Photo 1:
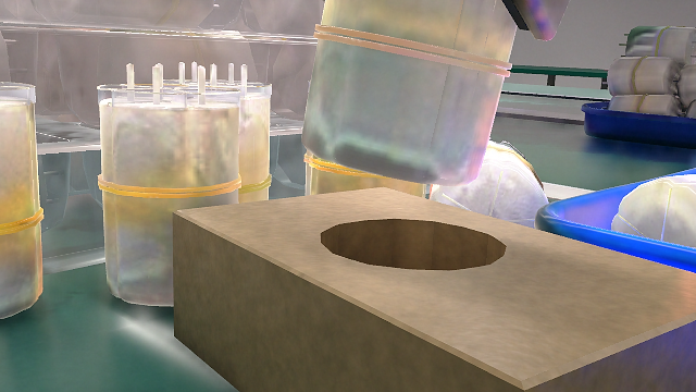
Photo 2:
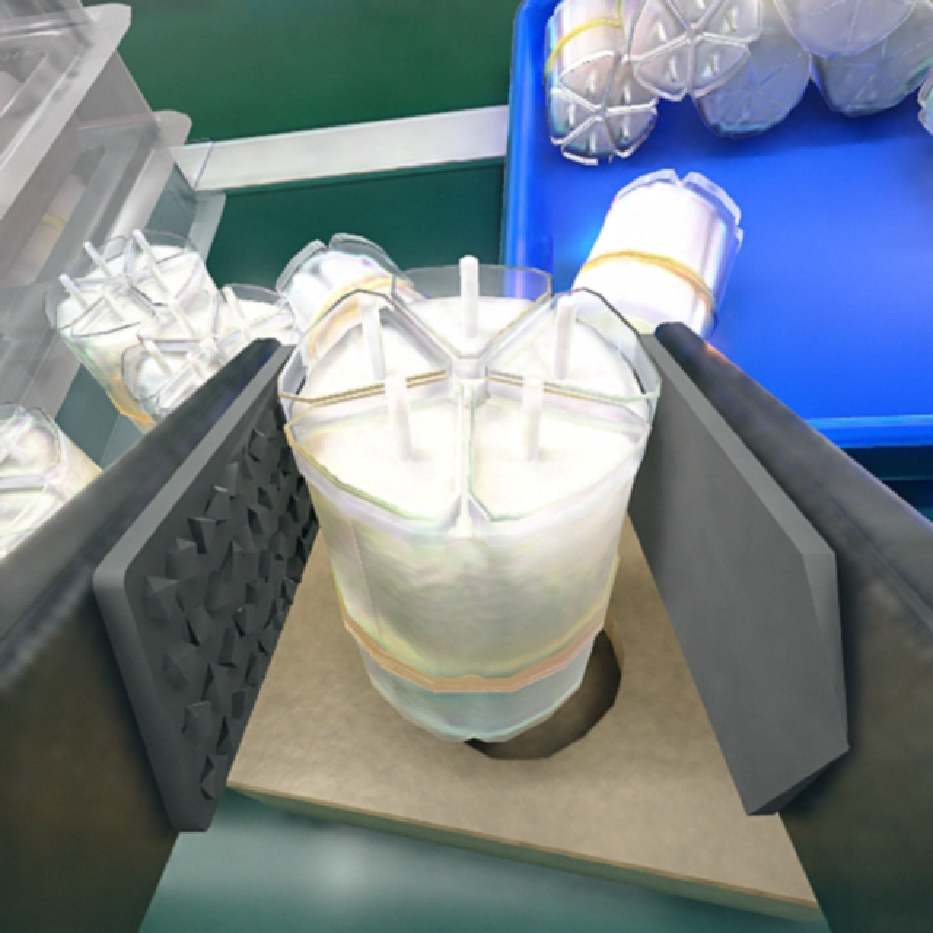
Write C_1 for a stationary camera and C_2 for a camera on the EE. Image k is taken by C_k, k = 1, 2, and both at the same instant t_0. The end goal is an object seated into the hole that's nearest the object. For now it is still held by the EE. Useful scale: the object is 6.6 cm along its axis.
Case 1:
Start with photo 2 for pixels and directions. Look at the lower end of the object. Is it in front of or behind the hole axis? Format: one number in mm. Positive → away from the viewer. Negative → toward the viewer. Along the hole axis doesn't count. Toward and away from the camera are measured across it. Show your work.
Photo 2: bottom at (476, 632), hole at (517, 649)
Photo 1: bottom at (387, 164), hole at (411, 241)
Let g be the gap along the axis, d the offset away from photo 2's camera, and s the offset to the right in photo 2
s ≈ -6.1 mm
In photo 2 it looks 4.3 mm out along the axis: 0.35 g + 0.94 d + 0.06 s = 4.3
In photo 1 it looks 15.9 mm out along the axis: 0.96 g + 0.25 d - 0.09 s = 15.9
Solving: g = 16.3 mm, d = -1.1 mm
Answer: -1.1
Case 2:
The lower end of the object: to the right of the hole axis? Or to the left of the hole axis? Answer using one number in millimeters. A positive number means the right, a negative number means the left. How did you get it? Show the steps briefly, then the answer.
Bottom at (476, 632), hole at (517, 649)
Gap along the axis ≈ 16.1 mm
Pushed straight in, it lands at (487, 664)
Its miss has a component of 32.4 px to the left
Scale that way ≈ 5.28 px/mm
Offset = 32.4 / 5.28 = 6.1 mm
Answer: -6.1
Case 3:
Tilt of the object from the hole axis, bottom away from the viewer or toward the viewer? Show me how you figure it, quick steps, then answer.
If it were straight, the object would be seen about 22° from end-on
It's seen about 27° from end-on
Its tail end leans 27 - 22 = 5° away from the viewer, so its bottom points toward the viewer
Answer: Toward
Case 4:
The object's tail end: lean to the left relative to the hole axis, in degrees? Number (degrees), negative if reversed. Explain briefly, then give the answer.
Bottom at (476, 632)
50 mm back along its center line: (469, 428)
If it were straight, that would be at (417, 467)
The difference has a component of 61.6 px to the right
At about 8.8 px/mm, that's 61.6 / 8.8 = 7.0 mm
Its tail end leans asin(7.0 / 50) = 8° that way, so its bottom points to the left
Answer: -8
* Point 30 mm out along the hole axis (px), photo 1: (420, 99)
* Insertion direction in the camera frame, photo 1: [-0.04, 0.98, 0.21]
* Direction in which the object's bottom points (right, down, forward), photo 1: [-0.20, 0.96, 0.20]
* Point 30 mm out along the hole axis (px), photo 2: (501, 582)
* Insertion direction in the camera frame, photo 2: [0.14, 0.56, 0.81]
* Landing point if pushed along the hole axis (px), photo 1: (383, 237)
